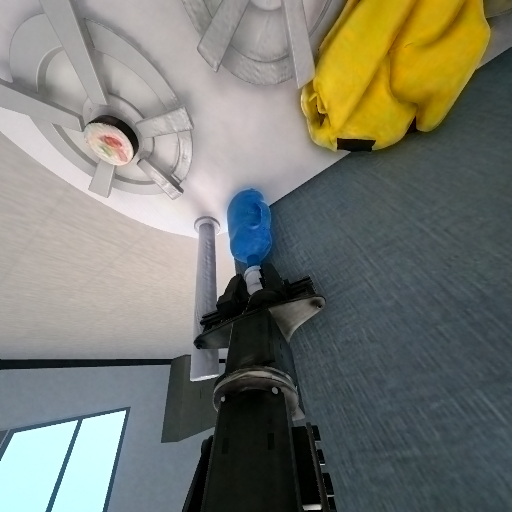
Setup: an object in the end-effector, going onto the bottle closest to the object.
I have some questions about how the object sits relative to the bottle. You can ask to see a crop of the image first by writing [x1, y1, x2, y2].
[220, 220, 320, 320]
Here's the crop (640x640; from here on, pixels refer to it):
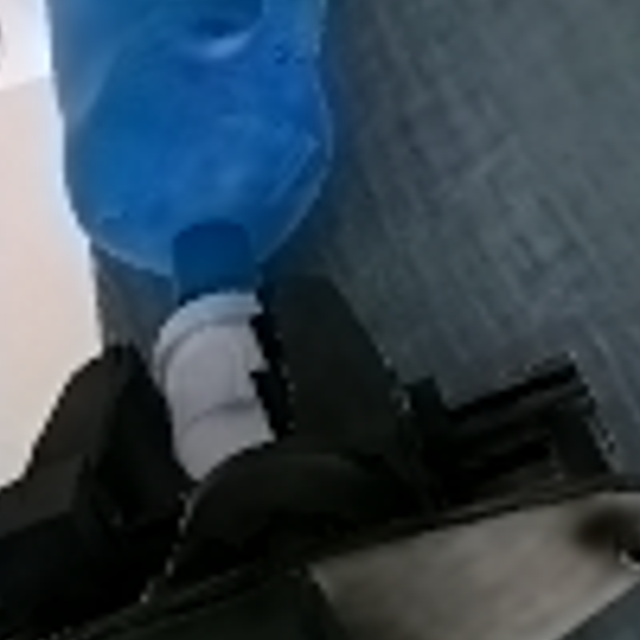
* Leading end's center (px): [230, 349]
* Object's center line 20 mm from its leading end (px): [238, 433]
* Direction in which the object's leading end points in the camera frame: [-0.06, -0.56, 0.83]
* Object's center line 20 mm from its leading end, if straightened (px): [250, 455]
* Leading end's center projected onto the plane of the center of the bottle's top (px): [223, 310]
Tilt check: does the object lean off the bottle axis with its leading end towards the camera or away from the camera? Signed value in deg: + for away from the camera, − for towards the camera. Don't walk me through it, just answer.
+18.4
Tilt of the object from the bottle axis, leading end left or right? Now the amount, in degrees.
Right, 3.5 degrees
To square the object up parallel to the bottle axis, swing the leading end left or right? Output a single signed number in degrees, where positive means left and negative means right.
+3.5
